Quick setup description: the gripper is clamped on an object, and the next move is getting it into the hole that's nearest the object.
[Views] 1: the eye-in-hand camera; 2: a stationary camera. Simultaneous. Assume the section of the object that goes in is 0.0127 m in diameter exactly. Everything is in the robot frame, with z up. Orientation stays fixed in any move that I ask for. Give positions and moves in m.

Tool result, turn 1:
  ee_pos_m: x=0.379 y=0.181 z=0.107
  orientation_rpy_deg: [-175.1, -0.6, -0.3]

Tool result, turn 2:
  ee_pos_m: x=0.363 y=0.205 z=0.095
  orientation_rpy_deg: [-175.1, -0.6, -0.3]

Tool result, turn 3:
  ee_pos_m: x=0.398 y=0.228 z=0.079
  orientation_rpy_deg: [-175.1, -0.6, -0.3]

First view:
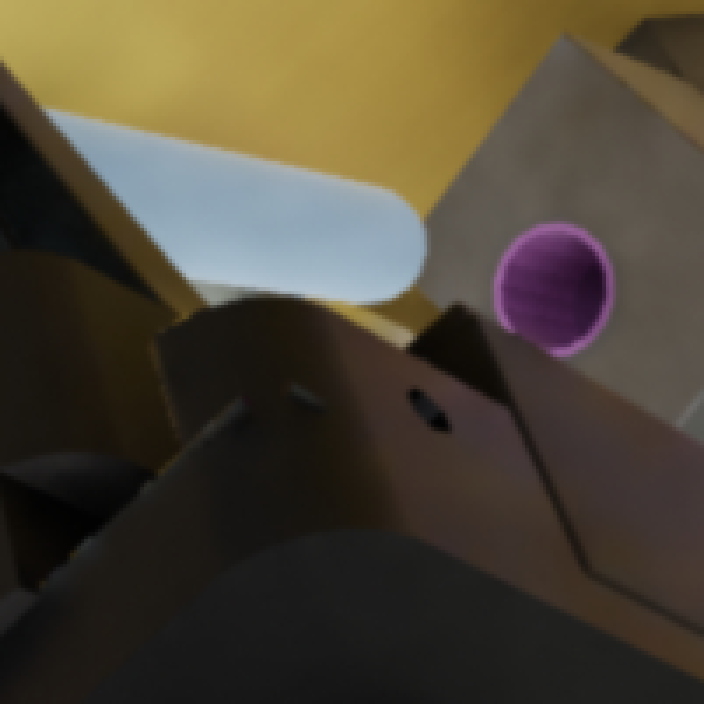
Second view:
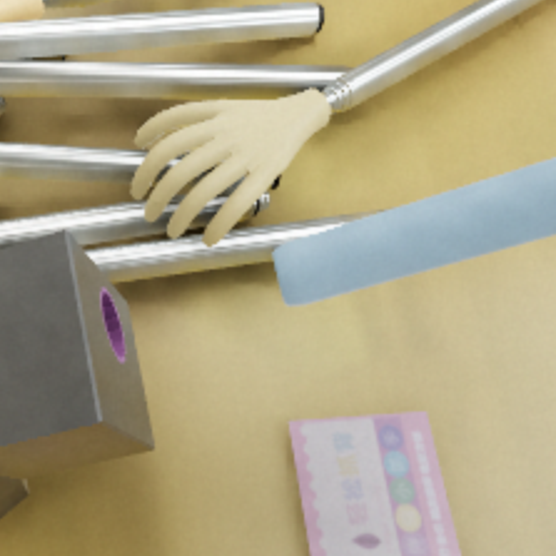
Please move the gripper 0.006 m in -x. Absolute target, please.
x=0.392 y=0.228 z=0.079
